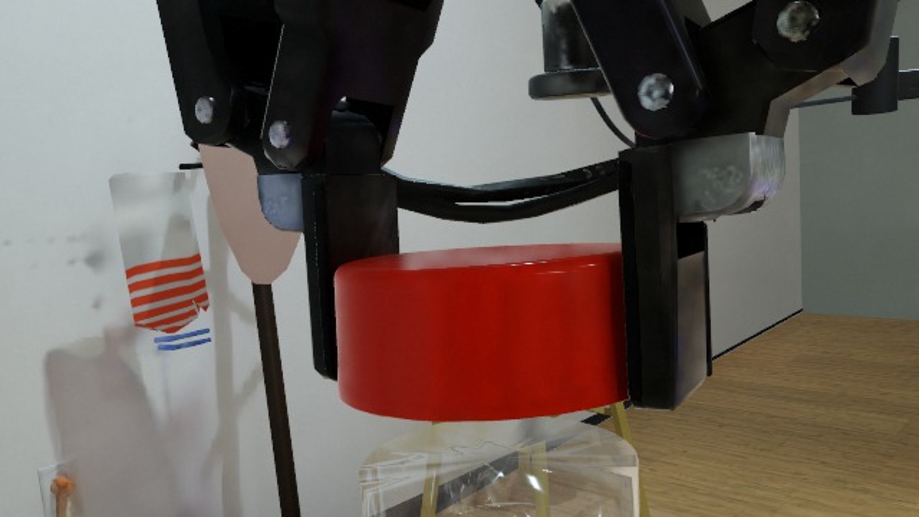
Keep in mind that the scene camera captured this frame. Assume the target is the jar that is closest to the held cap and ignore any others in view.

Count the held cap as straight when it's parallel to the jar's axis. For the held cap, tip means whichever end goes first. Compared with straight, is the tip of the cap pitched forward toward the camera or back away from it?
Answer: The tip is pitched forward toward the camera.
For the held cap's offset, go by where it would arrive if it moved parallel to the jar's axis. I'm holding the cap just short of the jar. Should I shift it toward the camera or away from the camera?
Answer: I should shift it away from the camera.
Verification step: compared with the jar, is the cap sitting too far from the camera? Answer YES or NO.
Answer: NO
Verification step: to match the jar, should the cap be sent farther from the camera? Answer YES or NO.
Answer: YES
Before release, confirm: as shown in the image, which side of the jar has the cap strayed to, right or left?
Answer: Right
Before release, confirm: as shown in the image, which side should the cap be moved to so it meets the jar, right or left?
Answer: Left
